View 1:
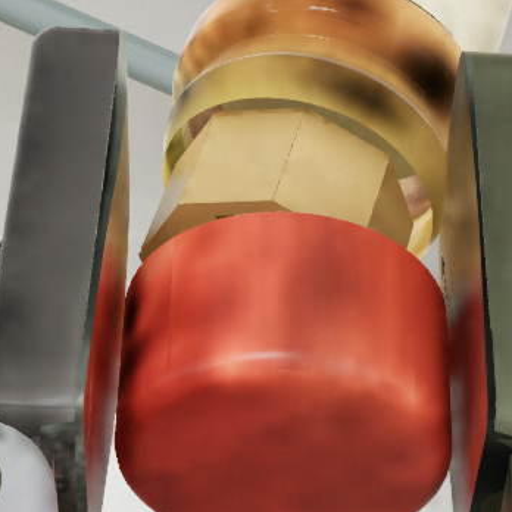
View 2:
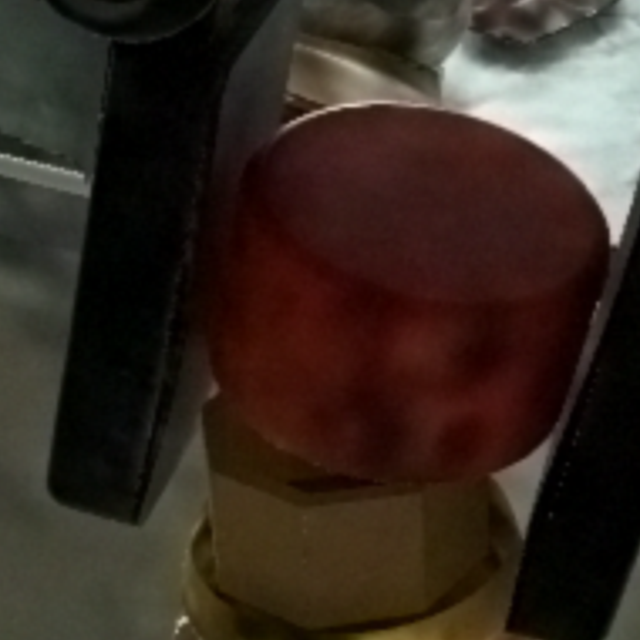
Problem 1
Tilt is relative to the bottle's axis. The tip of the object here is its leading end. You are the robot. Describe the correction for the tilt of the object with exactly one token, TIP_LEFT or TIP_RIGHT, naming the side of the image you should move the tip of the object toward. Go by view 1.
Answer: TIP_RIGHT
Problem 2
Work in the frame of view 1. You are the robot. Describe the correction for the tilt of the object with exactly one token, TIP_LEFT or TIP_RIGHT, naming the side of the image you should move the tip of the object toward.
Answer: TIP_RIGHT
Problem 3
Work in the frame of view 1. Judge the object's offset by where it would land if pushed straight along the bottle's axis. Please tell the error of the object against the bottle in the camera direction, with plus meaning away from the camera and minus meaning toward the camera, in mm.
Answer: -2.2 mm
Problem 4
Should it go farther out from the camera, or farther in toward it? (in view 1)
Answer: Farther out from the camera, 2.2 mm.
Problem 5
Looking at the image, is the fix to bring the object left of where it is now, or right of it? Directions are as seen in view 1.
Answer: The fix is to bring it left.
